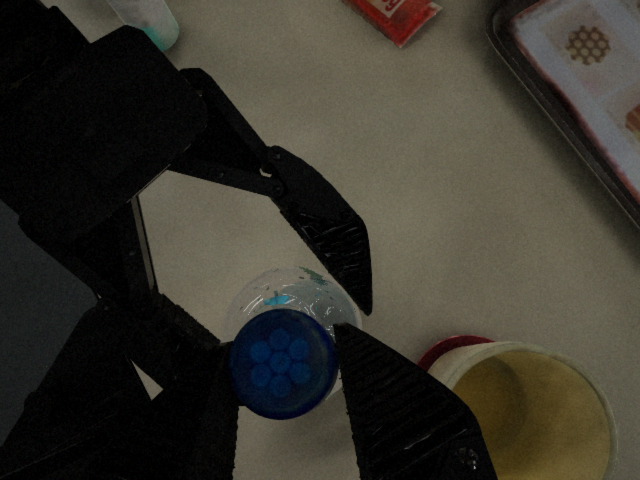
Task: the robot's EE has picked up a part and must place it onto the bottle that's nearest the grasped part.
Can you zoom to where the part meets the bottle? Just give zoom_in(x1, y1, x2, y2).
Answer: zoom_in(170, 220, 370, 420)
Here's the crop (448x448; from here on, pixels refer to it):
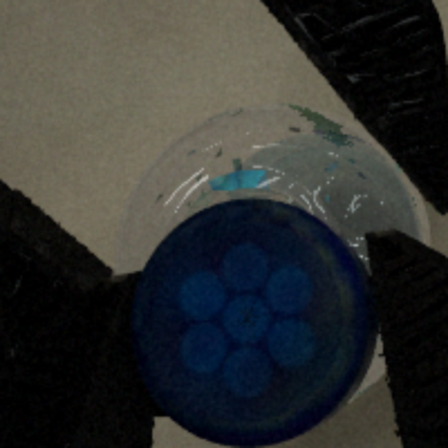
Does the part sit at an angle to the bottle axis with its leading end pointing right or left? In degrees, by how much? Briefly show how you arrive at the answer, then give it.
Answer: Leading end at (266, 320)
10 mm back along its center line: (255, 319)
If it were straight, that would be at (256, 327)
The difference has a component of 1.5 px left
At about 7.66 px/mm, that's 1.5 / 7.66 = 0.2 mm
Its rear end leans asin(0.2 / 10) = 1° that way, so its leading end points right
So: Right, 1°
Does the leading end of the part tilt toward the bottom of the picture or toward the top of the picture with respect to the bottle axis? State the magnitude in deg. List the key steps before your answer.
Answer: Leading end at (266, 320)
10 mm back along its center line: (255, 319)
If it were straight, that would be at (256, 327)
The difference has a component of 7.9 px toward the top of the picture
At about 7.97 px/mm, that's 7.9 / 7.97 = 1.0 mm
Its rear end leans asin(1.0 / 10) = 6° that way, so its leading end points toward the bottom of the picture
So: Down, 6°
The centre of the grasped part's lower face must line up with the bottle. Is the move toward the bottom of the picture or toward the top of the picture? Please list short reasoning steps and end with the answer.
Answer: Leading end at (266, 320), bottle at (237, 269)
Gap along the axis ≈ 14.5 mm
Pushed straight on, it lands at (279, 311)
Its miss has a component of 41.2 px toward the bottom of the picture
Scale that way ≈ 6.67 px/mm
Offset = 41.2 / 6.67 = 6.2 mm
So: Up
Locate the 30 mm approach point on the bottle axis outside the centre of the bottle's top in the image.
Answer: (197, 280)
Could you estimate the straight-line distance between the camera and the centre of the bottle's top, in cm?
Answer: 16.1 cm
